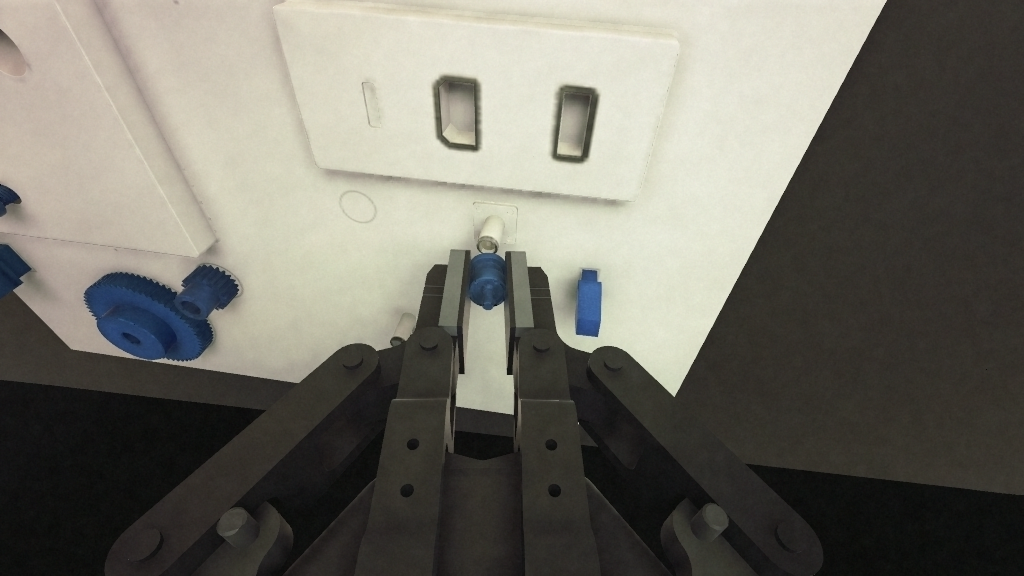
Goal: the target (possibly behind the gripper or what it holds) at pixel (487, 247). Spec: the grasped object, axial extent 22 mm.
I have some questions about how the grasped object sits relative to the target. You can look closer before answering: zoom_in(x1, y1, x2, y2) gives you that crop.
zoom_in(420, 220, 520, 320)
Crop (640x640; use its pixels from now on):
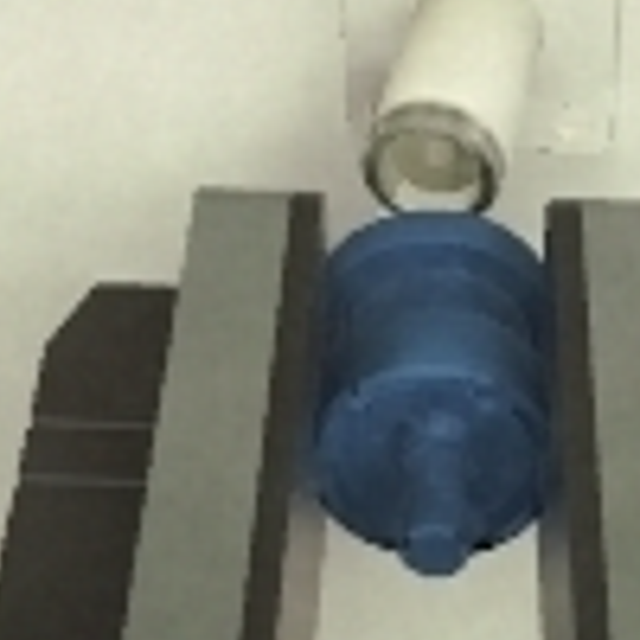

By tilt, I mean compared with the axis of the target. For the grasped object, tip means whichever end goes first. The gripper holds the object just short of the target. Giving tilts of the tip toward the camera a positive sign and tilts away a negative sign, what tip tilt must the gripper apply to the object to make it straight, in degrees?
+6°

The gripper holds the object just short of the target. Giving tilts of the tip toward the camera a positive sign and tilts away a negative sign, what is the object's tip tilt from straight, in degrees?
-6°

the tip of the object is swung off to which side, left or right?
left

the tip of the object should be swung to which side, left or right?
right

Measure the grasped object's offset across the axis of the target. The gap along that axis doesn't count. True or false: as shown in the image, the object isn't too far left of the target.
True

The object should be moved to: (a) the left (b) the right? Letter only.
a

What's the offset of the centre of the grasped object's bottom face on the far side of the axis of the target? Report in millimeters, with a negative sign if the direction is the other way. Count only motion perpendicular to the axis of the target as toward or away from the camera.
3.0
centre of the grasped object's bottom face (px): [434, 303]
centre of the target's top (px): [429, 175]
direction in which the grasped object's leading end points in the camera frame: [-0.04, -0.63, 0.78]
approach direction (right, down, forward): [0.13, -0.66, 0.74]

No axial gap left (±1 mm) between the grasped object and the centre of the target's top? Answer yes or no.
no
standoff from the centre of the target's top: 7.4 mm
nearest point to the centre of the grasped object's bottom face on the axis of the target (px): [406, 253]
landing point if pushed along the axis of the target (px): [456, 224]
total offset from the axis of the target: 3.8 mm
